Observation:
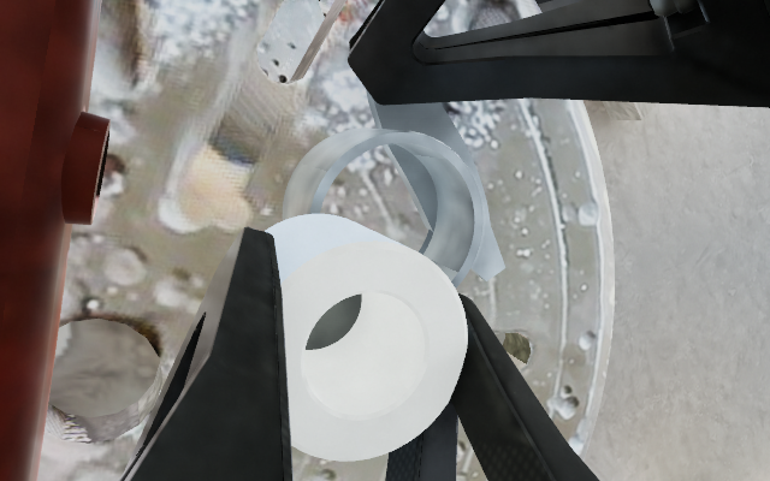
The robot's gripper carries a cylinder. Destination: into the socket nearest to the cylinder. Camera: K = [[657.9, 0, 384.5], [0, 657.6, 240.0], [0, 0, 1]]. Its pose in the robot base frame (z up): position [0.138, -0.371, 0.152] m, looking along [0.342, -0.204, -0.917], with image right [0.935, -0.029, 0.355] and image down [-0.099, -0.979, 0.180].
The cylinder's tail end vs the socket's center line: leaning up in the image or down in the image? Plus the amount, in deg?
0°
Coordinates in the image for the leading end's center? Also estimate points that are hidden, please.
(313, 300)
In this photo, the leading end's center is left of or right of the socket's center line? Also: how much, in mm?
left, 20 mm
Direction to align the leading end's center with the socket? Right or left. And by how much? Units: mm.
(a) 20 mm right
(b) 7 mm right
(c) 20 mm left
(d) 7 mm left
a
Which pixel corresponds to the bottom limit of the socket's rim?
(399, 309)
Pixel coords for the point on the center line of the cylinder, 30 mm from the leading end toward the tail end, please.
(363, 351)
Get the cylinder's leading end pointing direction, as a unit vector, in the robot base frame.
[0.00, -0.01, -1.00]
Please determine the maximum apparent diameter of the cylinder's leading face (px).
179 px
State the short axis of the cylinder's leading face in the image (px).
165 px
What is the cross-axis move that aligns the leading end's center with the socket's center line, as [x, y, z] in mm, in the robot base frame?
[20.3, 11.7, 0.0]
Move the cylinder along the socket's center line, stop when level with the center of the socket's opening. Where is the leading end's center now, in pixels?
(307, 294)
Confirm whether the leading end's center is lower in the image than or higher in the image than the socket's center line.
lower
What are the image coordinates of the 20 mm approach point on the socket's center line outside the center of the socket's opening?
(441, 245)
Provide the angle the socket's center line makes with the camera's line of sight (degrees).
24°
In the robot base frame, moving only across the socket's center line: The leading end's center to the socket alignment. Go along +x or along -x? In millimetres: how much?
+x, 20 mm
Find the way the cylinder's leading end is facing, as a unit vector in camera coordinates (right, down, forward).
[-0.35, -0.17, 0.92]
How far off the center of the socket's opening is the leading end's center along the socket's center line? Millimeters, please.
5 mm
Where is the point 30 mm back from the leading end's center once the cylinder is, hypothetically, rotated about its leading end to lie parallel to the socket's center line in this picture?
(363, 352)
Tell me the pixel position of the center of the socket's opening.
(399, 227)
